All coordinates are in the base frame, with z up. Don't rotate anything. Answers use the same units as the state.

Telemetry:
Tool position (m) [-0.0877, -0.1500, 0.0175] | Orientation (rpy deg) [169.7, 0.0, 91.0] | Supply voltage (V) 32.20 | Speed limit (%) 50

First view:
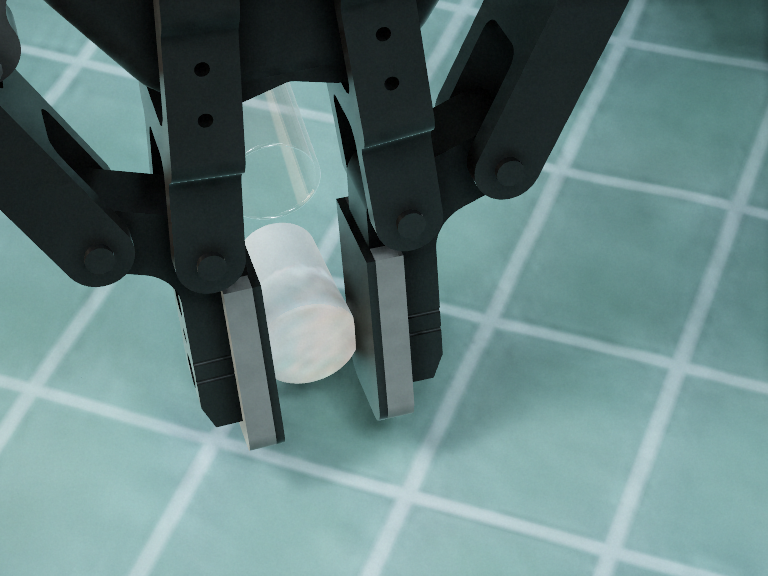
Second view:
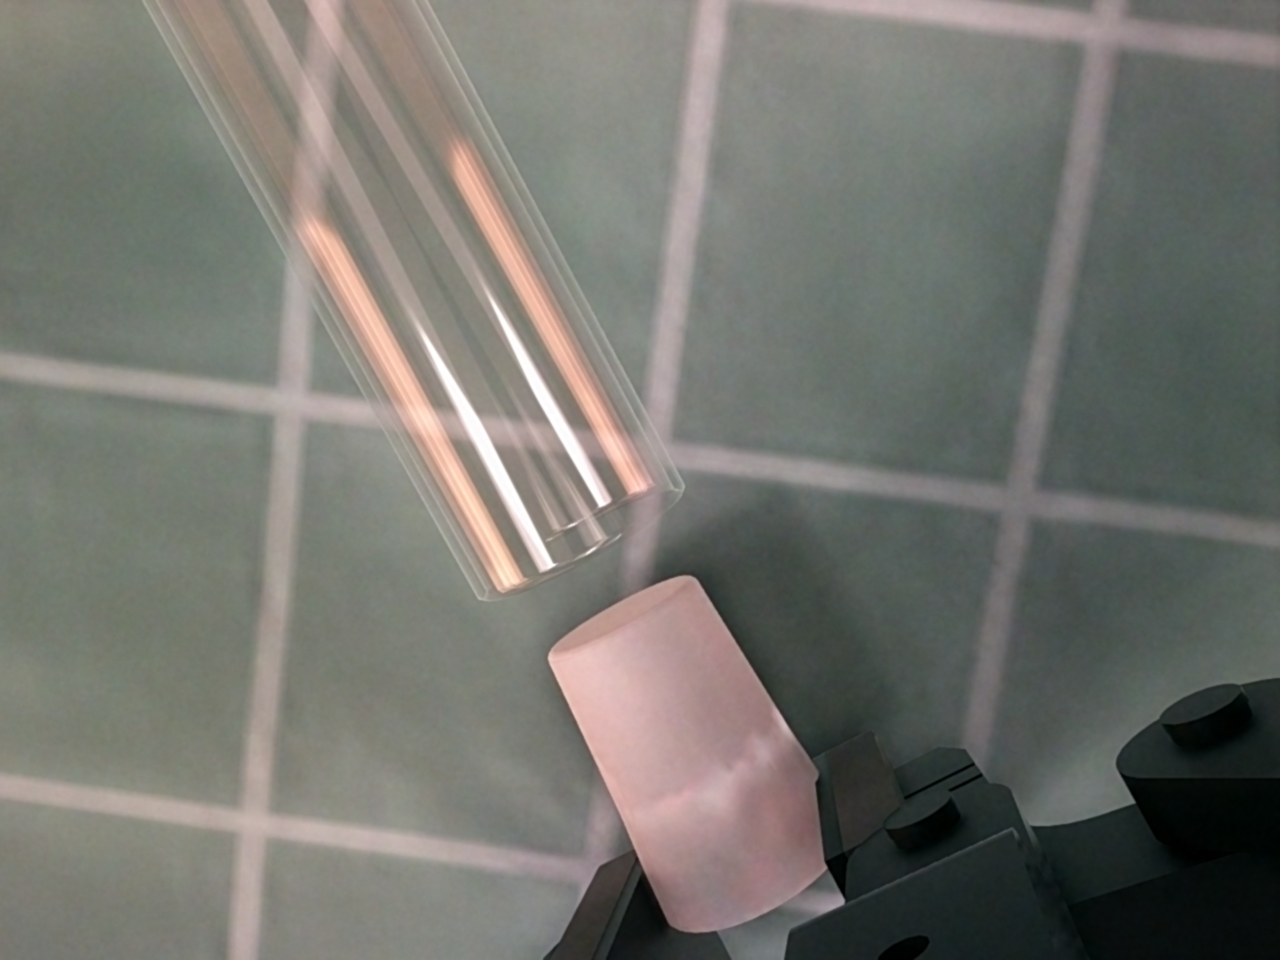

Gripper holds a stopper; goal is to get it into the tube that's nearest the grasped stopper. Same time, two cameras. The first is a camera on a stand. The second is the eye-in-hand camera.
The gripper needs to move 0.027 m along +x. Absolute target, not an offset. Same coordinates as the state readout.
[-0.0607, -0.1500, 0.0175]
